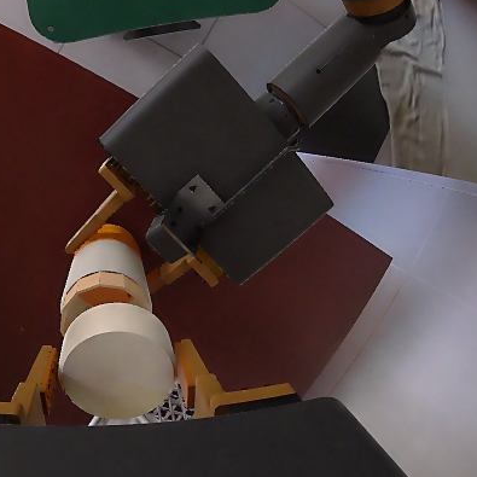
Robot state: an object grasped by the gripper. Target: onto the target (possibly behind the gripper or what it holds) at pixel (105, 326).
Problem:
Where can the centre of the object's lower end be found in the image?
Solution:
[116, 350]
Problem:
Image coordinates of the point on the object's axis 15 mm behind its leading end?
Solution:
[117, 368]
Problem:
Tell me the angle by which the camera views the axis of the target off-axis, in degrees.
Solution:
28
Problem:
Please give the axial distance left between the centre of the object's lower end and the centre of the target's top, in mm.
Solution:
19.4
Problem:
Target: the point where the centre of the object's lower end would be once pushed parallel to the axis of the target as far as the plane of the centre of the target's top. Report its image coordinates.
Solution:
[116, 331]
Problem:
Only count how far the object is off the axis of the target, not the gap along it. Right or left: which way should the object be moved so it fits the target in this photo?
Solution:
left
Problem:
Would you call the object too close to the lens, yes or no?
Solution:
No
